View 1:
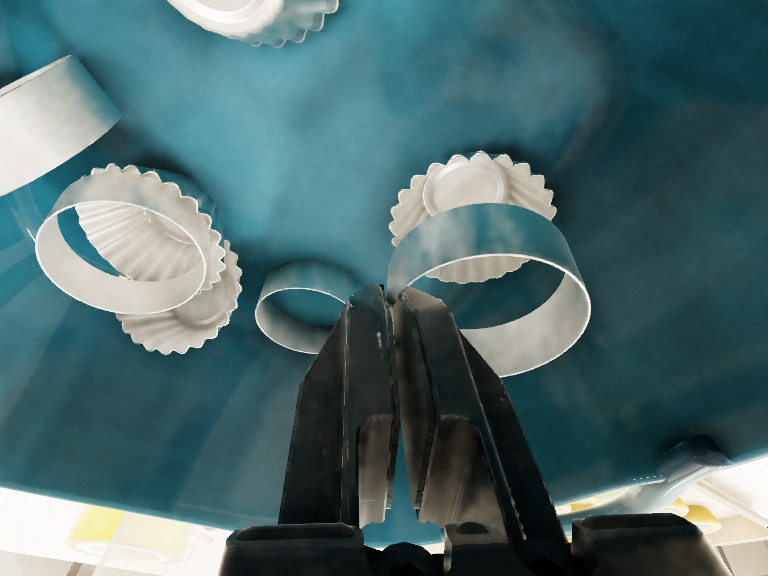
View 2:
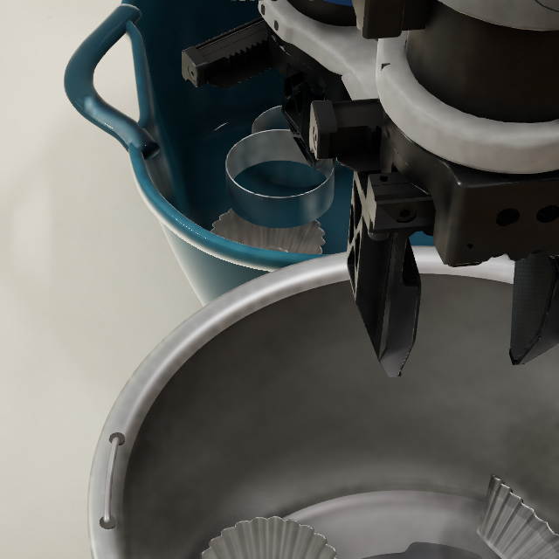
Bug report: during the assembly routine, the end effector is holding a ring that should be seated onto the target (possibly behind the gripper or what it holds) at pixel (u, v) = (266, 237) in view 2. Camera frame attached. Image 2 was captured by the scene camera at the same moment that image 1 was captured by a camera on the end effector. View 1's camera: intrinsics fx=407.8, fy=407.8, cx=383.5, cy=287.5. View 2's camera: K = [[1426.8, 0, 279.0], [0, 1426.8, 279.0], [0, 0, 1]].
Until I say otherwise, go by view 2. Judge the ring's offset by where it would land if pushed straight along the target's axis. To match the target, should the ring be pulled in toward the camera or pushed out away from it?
Pushed out
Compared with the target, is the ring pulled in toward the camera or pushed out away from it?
Pulled in
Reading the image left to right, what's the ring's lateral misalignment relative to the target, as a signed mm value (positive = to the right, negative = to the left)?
+6.0 mm
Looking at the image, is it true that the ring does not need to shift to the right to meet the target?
Yes
